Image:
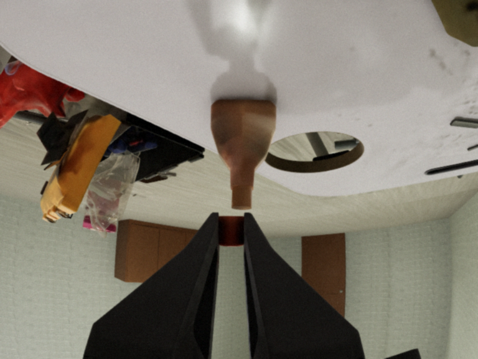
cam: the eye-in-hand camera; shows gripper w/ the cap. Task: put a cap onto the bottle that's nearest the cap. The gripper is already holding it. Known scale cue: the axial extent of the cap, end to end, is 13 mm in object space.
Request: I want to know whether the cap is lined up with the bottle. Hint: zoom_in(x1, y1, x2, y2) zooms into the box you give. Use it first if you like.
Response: zoom_in(180, 160, 280, 260)
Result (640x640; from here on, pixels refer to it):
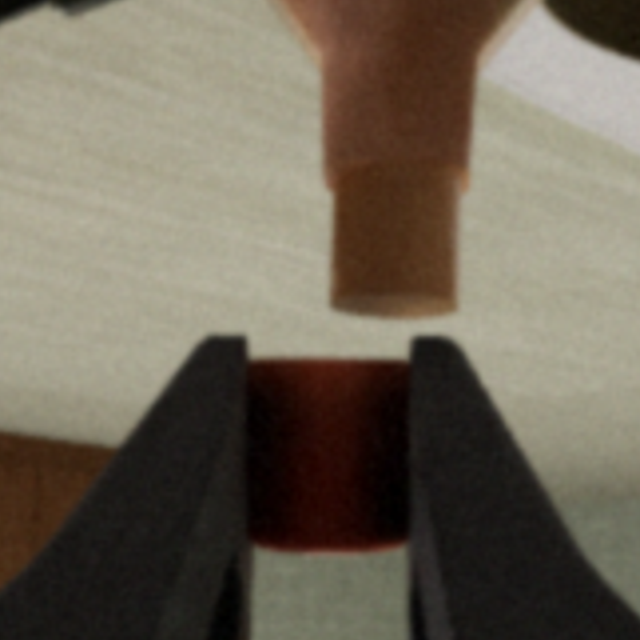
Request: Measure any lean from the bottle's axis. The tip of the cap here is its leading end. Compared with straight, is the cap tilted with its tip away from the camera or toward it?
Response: It's tilted with its tip toward the camera.
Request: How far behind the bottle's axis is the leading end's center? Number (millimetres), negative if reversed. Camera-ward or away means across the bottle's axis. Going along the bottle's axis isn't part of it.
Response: 0.1
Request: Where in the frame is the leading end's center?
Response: (329, 358)
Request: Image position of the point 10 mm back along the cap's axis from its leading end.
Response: (328, 499)
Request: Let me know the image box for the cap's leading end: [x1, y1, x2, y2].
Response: [240, 357, 417, 359]
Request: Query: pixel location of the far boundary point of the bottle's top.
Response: (392, 319)
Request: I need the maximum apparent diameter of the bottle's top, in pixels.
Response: 129
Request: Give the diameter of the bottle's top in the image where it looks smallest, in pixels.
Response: 25
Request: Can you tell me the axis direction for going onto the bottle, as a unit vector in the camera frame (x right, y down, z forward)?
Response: [0.02, -0.95, 0.30]
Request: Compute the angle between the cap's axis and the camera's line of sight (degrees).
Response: 89
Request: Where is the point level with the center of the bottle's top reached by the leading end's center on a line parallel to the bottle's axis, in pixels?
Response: (331, 305)
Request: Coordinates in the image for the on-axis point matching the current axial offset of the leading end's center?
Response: (393, 360)
